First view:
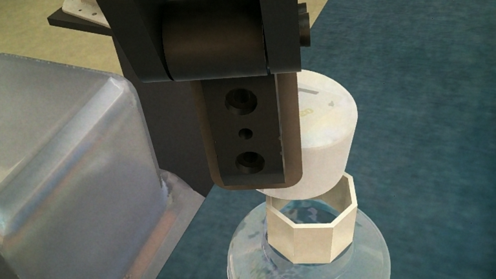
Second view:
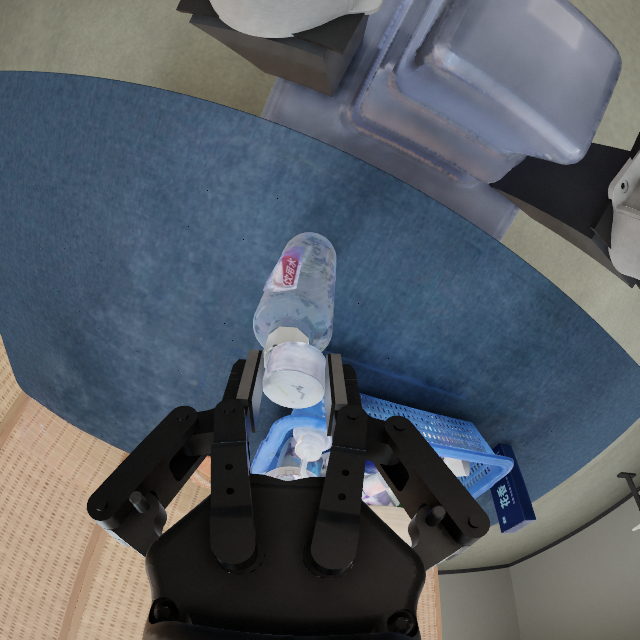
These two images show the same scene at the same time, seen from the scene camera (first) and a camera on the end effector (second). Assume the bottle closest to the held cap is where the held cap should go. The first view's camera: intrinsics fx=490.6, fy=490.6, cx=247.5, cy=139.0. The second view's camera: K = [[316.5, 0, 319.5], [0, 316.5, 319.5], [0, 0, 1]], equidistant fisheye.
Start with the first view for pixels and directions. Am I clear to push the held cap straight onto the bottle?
No. Tilt the held cap's rear end 6 deg left, pivoting on its leading end. Shift the held cap 6 mm right and 8 mm to the near side. Then guide it straight on.
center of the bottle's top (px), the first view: x=310, y=191
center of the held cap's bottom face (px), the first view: x=288, y=158
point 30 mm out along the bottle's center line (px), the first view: x=311, y=112
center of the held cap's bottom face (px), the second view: x=297, y=361
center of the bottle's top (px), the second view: x=283, y=362
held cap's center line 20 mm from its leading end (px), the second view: x=293, y=389
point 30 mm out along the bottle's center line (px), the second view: x=275, y=399
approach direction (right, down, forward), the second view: [0.06, -0.55, 0.83]
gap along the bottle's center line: 5 mm
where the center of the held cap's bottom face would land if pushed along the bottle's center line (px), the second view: x=298, y=355
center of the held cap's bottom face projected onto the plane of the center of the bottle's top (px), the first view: x=288, y=170

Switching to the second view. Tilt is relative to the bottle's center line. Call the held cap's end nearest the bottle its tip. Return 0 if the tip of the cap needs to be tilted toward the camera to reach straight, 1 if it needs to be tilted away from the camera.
1

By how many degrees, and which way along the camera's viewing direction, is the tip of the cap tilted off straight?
6° toward the camera
